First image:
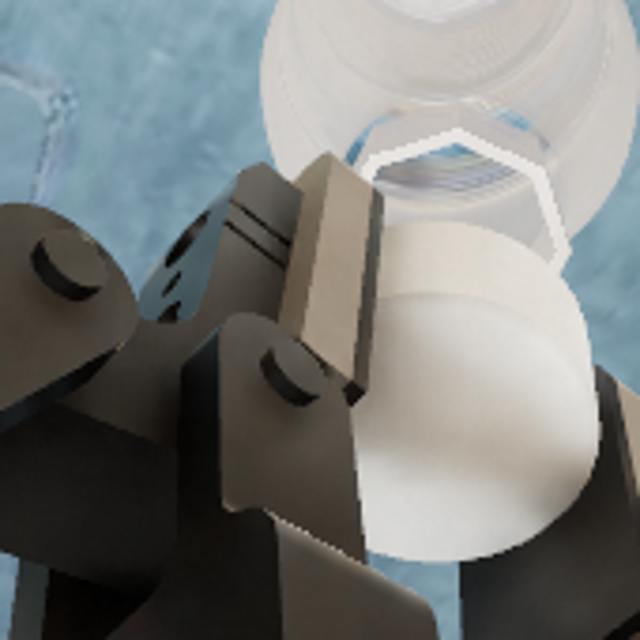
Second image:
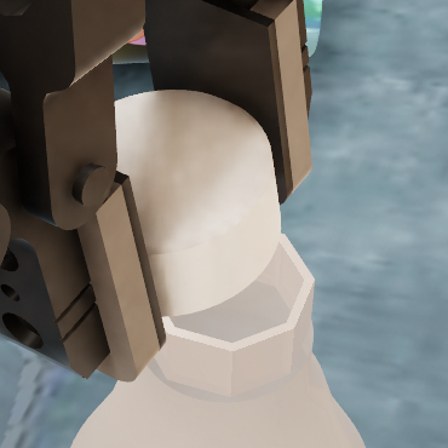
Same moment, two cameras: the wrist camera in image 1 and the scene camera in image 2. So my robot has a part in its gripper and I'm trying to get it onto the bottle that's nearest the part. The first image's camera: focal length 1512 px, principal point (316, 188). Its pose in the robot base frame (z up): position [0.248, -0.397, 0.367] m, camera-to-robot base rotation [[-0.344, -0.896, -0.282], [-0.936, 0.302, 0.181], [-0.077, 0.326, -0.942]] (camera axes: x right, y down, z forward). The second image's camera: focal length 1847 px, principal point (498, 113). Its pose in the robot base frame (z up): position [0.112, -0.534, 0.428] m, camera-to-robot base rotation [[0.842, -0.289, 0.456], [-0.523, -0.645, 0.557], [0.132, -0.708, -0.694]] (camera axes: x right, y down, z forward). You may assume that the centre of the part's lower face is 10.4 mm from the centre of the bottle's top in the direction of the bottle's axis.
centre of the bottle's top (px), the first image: (449, 243)
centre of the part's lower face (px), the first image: (433, 354)
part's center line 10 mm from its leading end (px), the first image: (432, 414)
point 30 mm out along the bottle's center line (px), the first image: (451, 370)
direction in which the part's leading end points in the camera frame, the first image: [0.08, -0.46, 0.89]
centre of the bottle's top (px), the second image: (227, 282)
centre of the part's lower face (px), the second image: (172, 231)
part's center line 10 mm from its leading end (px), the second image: (163, 183)
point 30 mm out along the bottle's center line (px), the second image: (234, 137)
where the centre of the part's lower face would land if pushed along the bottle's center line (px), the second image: (172, 279)
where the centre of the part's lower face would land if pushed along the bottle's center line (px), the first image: (434, 312)

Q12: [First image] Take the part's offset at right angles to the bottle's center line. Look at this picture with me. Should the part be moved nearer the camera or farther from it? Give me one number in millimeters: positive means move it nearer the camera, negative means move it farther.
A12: +7.8 mm

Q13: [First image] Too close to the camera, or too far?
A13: Too far.

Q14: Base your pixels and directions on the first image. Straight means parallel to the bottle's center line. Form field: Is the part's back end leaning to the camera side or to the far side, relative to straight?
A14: The back end leans 8° to the far side.

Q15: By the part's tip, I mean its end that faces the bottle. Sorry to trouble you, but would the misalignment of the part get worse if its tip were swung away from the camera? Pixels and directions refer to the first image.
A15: No

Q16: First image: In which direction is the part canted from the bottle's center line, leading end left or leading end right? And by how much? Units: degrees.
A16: right, 1 degree
